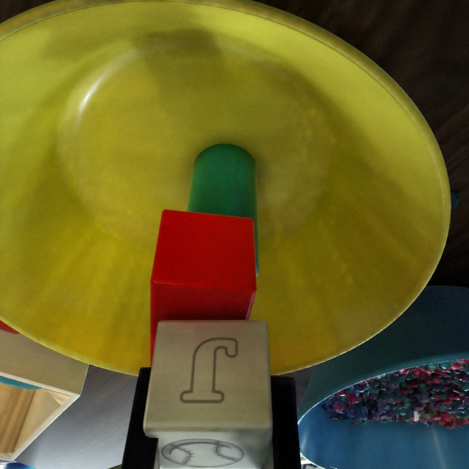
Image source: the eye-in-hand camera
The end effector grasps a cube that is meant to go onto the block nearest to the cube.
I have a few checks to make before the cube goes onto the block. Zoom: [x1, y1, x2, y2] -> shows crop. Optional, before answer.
[110, 140, 400, 430]
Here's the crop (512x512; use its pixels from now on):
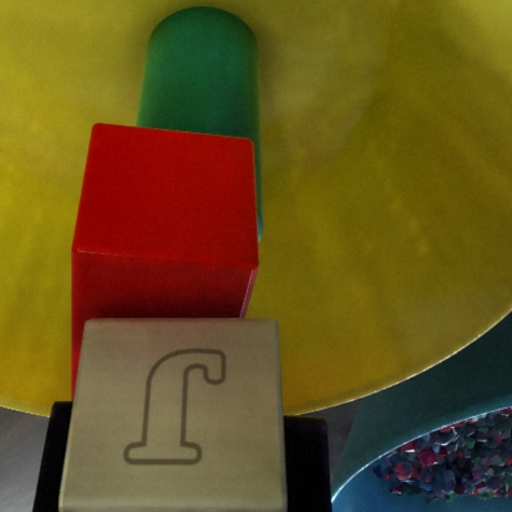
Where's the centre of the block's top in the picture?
[151, 362]
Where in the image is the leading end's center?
[186, 362]
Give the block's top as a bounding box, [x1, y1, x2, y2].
[69, 247, 261, 445]
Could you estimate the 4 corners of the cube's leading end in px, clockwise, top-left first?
[85, 313], [278, 313], [273, 405], [109, 404]
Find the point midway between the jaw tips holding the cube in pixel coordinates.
[185, 429]
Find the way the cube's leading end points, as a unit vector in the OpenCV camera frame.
[0.01, -0.71, 0.70]
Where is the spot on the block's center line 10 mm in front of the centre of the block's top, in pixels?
[147, 413]
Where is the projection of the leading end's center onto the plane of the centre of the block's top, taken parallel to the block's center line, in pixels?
[187, 346]
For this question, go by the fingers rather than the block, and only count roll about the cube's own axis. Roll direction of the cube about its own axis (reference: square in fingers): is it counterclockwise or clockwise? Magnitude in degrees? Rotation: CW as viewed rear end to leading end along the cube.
7 deg counterclockwise
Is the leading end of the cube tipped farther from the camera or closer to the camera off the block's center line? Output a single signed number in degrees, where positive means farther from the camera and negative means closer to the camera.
-1
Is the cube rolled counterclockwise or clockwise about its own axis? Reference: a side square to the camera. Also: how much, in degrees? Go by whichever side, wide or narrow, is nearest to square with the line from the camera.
5 deg counterclockwise
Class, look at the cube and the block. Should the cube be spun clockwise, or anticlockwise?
clockwise
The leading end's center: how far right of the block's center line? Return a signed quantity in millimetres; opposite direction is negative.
6.1
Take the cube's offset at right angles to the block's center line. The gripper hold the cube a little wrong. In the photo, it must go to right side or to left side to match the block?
Left side
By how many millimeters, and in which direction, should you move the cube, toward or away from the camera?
5.8 mm away from the camera
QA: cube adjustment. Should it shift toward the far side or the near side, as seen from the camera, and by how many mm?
Far side, 5.8 mm
